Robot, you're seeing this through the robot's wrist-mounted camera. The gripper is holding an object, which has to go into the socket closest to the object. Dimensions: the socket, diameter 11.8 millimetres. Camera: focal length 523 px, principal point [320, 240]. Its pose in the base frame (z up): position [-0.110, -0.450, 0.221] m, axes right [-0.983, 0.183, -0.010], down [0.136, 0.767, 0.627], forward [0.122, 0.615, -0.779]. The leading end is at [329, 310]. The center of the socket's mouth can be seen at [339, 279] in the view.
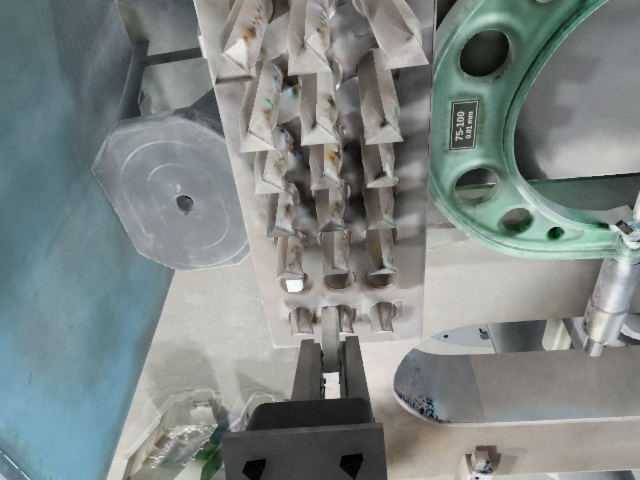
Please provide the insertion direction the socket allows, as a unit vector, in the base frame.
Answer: [0.00, 0.00, -1.00]
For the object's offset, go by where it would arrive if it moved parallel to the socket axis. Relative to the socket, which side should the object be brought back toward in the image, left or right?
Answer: Right
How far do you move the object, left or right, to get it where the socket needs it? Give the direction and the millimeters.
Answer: 3.7 mm right
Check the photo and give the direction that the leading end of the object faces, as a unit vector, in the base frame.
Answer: [0.00, -0.18, -0.98]
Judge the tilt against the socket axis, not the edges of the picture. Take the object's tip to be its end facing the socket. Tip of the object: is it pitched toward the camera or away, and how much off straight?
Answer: Toward, 10.0°
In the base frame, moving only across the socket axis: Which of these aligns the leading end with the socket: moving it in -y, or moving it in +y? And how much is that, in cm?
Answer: -y, 0.14 cm
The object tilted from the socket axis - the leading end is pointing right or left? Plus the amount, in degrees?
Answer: left, 1.5 degrees
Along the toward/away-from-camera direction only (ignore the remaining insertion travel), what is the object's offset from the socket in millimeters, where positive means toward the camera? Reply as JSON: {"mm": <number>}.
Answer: {"mm": -2.0}
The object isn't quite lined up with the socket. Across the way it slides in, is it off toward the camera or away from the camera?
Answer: away
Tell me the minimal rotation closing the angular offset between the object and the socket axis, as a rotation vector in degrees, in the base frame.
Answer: [10, 0, 0]
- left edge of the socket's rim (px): [323, 279]
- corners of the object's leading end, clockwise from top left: [320, 306], [337, 305], [338, 314], [322, 315]
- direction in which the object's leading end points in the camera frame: [-0.02, -0.75, 0.66]
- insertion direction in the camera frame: [0.01, -0.63, 0.78]
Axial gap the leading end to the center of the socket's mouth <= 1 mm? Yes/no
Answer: no
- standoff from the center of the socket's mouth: 1.44 cm
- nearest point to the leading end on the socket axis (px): [339, 306]
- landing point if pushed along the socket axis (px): [329, 283]
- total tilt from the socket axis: 10.1 degrees
